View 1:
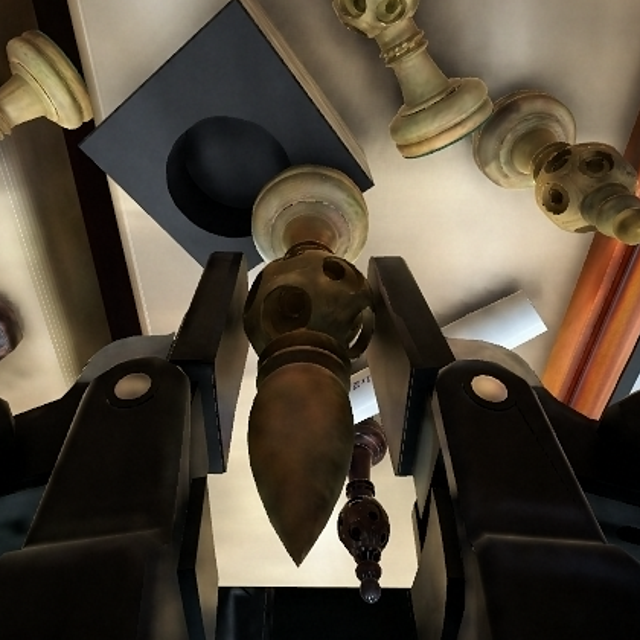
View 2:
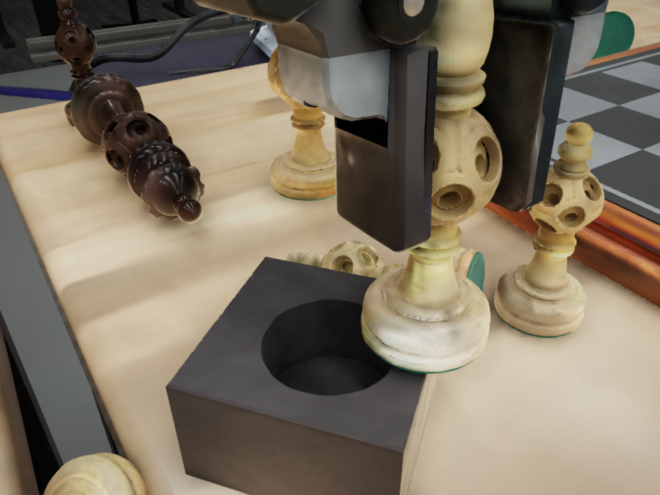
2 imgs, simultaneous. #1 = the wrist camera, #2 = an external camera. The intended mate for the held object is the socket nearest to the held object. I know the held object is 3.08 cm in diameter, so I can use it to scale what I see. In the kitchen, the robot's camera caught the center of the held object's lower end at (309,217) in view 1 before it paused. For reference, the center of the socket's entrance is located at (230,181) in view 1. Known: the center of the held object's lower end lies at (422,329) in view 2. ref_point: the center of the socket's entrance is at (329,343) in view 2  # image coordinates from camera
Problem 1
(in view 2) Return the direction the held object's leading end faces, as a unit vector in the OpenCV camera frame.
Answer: [0.01, 0.83, 0.55]
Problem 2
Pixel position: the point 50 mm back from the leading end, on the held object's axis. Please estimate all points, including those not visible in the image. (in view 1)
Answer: (309,334)
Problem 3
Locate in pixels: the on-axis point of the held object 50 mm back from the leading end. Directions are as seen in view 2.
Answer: (443,138)
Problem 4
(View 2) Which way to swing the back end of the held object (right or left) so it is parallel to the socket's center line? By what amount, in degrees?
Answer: 0°
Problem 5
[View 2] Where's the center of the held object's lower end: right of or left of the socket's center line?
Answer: right
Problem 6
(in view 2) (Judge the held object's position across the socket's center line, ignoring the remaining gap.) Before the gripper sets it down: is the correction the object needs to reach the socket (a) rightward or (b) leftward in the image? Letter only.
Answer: b
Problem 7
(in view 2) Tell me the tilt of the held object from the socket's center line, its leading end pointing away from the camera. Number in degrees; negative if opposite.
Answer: 0
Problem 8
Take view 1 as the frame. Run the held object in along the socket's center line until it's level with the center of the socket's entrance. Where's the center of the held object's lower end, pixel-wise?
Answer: (309,215)
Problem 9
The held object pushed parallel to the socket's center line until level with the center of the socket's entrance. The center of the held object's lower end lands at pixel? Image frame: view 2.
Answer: (422,333)
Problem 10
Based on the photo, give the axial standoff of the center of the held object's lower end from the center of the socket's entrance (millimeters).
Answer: 1 mm
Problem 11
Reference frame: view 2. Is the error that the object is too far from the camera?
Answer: Yes
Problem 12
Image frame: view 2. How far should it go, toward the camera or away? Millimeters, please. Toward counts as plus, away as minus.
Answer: +6 mm
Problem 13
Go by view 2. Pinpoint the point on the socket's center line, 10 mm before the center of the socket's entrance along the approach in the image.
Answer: (329,311)
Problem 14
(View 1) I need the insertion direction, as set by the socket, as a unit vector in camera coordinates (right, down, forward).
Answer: [0.00, -0.53, 0.85]
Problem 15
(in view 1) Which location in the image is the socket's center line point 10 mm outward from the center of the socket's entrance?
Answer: (224,195)
